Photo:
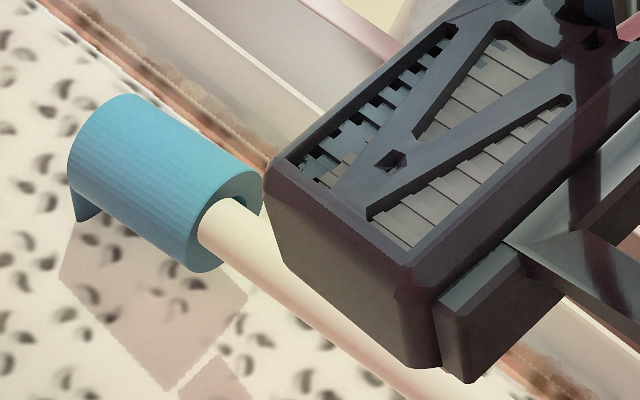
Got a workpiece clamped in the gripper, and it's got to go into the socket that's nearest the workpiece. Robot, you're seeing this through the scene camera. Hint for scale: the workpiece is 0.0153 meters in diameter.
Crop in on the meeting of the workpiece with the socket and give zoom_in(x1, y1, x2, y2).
zoom_in(100, 140, 350, 390)
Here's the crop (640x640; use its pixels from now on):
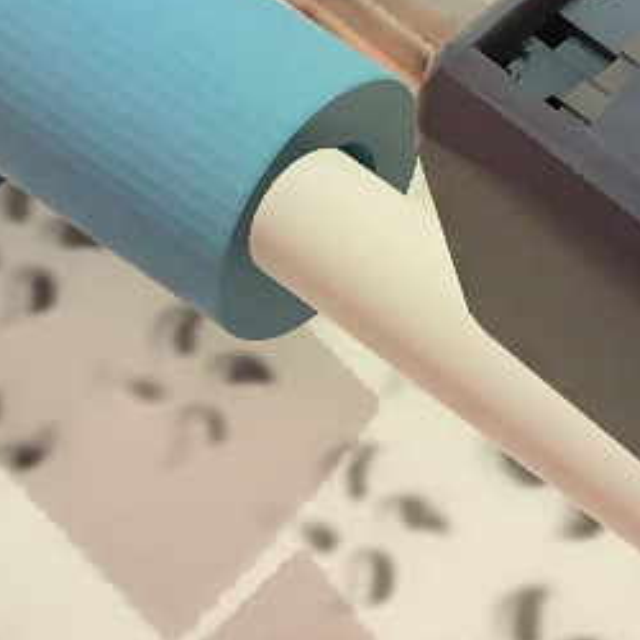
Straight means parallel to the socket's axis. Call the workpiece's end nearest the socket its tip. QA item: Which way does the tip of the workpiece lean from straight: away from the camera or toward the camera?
The tip leans 6° away from the camera.
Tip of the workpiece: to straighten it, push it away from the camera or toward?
Toward
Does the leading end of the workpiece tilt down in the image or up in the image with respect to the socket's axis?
up
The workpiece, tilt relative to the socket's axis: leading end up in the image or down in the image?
up
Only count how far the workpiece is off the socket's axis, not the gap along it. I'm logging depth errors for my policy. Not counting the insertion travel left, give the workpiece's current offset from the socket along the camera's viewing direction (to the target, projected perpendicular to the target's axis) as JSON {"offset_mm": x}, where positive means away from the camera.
{"offset_mm": -9}
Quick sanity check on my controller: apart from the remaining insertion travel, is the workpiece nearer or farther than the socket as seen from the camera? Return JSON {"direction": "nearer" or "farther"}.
{"direction": "nearer"}
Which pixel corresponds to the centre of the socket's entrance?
(323, 210)
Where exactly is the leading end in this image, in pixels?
(302, 210)
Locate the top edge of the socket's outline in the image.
(367, 145)
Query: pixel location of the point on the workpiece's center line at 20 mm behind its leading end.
(431, 304)
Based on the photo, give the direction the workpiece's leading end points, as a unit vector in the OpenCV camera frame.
[-0.71, -0.49, 0.51]
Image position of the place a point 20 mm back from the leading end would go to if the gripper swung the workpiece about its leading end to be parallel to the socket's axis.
(443, 304)
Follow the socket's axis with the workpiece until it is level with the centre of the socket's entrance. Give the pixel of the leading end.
(285, 199)
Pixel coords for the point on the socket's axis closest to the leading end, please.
(340, 222)
